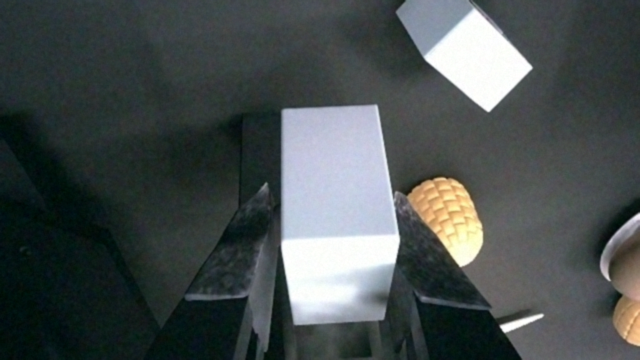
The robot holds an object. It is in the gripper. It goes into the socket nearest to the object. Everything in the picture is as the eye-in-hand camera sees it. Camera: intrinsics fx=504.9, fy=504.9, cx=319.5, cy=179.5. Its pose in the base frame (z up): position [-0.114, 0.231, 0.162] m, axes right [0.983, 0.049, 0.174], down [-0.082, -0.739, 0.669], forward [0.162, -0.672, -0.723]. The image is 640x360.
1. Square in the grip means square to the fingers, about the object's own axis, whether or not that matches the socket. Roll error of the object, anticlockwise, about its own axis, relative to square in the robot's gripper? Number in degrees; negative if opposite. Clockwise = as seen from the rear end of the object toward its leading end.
3

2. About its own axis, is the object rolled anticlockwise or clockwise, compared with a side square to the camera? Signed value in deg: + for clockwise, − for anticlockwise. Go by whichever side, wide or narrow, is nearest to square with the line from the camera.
-4

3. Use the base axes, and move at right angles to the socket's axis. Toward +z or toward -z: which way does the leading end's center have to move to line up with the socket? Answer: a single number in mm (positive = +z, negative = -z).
-1.4

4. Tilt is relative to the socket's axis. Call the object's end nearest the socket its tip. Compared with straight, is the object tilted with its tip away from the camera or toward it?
It's tilted with its tip away from the camera.

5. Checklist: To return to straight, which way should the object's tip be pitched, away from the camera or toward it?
The tip should be pitched 10° toward the camera.

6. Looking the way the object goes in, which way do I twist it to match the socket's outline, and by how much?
Counterclockwise, 3°

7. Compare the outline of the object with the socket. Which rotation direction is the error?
Clockwise

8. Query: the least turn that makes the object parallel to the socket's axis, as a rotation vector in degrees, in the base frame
[-9, 0, -6]

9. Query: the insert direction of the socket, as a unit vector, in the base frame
[0.00, -1.00, 0.00]

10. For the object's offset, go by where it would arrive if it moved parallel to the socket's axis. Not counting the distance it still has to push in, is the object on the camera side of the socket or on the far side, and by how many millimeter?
On the camera side, 1.7 mm.

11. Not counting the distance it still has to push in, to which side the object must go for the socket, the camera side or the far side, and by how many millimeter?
To the far side, 1.7 mm.

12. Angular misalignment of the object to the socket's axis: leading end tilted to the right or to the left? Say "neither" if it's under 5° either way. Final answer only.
neither

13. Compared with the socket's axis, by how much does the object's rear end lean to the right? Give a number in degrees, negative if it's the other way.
-3

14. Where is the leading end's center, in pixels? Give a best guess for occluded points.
(334, 258)

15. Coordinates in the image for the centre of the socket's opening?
(332, 298)

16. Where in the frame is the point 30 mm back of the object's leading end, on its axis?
(334, 184)

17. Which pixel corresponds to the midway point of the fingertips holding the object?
(333, 206)

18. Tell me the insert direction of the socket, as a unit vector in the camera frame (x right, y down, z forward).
[-0.05, 0.74, 0.67]

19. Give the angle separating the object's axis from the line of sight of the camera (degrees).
29°

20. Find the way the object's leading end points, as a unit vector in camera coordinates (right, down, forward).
[0.02, 0.62, 0.79]

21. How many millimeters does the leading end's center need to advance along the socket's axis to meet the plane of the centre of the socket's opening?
19.8 mm

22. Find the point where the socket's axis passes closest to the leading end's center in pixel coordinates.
(337, 253)

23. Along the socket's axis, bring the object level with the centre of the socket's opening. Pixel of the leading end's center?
(329, 303)

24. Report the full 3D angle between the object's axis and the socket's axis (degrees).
10°
